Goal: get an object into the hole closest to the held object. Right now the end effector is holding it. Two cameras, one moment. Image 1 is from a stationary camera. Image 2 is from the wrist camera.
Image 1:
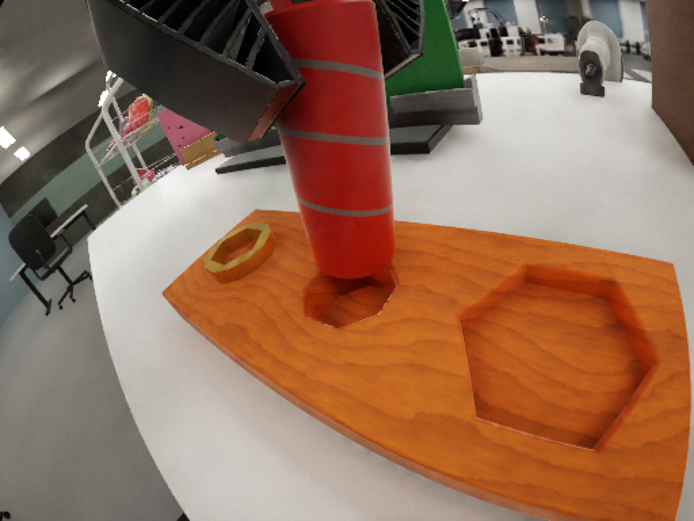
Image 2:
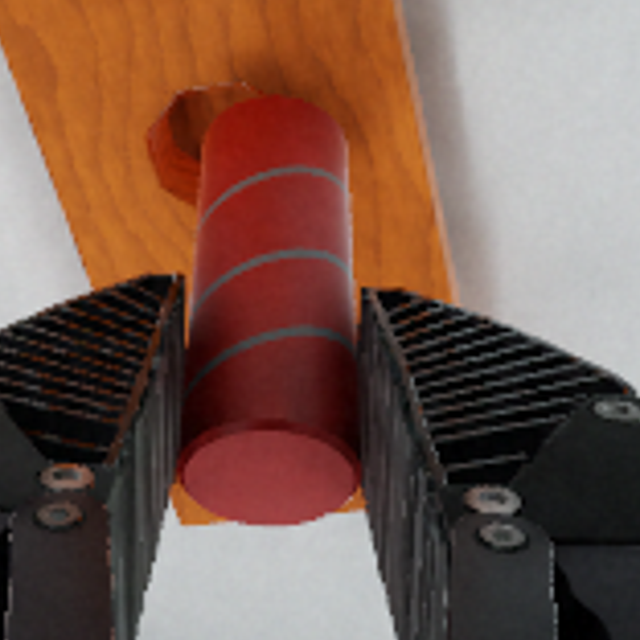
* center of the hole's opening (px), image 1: [347, 286]
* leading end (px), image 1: [354, 250]
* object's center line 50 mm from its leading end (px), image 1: [323, 70]
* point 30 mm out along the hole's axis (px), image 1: [306, 191]
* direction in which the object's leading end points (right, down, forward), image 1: [0.14, 0.72, 0.68]
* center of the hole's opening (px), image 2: [226, 153]
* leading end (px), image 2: [274, 146]
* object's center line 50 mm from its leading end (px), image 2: [270, 392]
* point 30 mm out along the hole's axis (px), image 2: [204, 257]
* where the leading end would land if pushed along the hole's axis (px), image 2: [277, 132]
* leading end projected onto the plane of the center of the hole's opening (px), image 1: [358, 262]
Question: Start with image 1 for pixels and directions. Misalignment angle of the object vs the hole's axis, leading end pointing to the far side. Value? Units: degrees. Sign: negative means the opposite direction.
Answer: 8
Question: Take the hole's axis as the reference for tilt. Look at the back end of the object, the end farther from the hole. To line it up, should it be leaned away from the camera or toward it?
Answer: Away
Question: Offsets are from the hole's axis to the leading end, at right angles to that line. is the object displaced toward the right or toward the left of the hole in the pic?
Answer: toward the right
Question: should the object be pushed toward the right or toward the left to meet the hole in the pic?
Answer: toward the left
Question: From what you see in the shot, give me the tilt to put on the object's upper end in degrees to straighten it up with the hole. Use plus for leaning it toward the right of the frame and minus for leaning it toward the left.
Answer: -8°
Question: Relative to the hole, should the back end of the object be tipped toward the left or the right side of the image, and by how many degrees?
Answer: Toward the left side, 8 degrees
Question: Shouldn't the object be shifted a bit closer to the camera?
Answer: Yes
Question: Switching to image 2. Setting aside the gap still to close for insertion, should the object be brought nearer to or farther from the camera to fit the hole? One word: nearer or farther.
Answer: farther
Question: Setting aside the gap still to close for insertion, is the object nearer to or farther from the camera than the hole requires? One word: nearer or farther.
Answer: nearer
